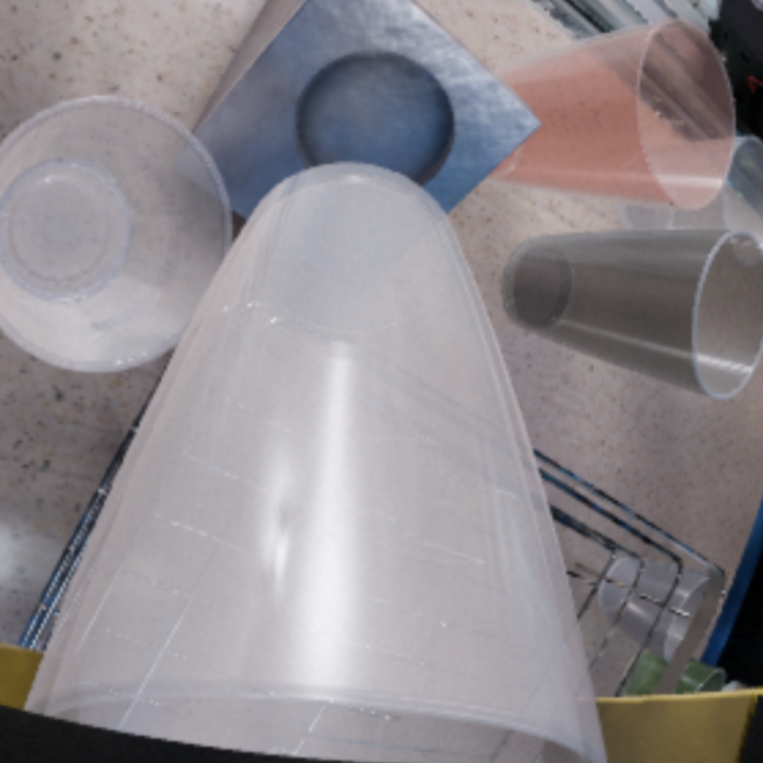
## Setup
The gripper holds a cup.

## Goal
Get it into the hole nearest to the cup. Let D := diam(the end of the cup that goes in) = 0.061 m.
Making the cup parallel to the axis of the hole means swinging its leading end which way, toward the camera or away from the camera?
away
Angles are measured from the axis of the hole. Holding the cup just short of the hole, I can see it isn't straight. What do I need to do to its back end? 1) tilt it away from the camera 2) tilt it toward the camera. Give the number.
2
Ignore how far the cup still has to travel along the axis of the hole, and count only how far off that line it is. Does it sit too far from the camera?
Yes.
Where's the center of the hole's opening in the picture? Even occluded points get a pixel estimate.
(373, 129)
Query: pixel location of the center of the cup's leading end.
(349, 257)
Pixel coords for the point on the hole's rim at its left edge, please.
(292, 128)
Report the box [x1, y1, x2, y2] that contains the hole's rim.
[293, 50, 454, 202]
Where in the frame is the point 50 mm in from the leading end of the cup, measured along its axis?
(340, 380)
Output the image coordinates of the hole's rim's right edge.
(454, 131)
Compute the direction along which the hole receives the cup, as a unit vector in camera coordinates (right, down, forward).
[0.04, -0.57, 0.82]
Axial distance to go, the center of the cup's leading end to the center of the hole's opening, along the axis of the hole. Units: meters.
Unclear from this far: about 0.090 to 0.119 m. A closer look would help.
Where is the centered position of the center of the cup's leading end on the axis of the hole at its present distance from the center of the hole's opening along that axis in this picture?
(376, 241)
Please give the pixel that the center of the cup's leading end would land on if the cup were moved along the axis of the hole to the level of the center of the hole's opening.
(355, 140)
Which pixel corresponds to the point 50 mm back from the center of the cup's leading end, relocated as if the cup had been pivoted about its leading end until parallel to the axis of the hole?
(343, 369)
